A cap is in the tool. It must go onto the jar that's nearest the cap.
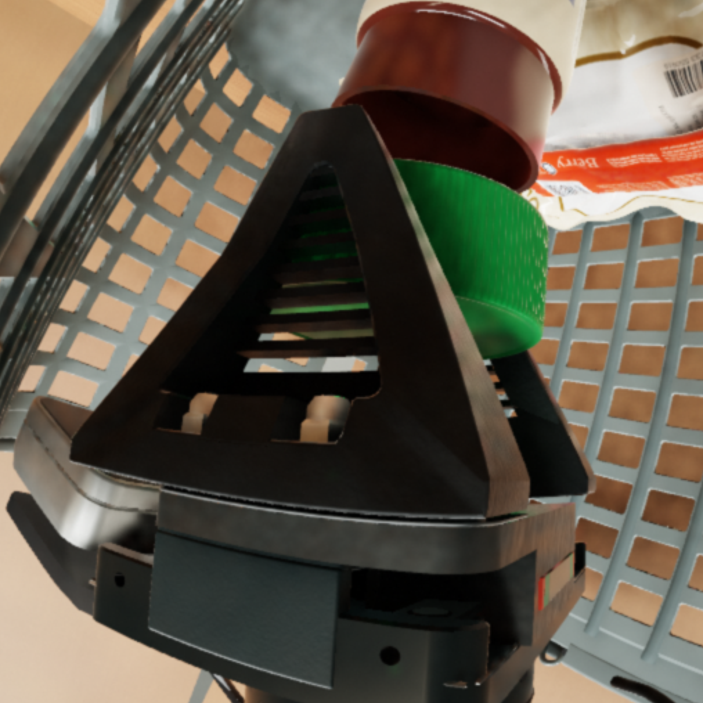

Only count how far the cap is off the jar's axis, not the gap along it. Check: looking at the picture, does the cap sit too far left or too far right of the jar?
Too far right
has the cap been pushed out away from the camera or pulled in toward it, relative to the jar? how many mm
pulled in toward the camera, 8.0 mm
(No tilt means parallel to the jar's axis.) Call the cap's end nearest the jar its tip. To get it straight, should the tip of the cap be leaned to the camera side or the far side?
Lean it 8° to the camera side.
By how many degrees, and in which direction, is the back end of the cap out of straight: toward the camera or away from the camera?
8°, toward the camera
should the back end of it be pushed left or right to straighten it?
left
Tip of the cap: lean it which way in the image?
Right
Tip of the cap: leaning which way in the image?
Left
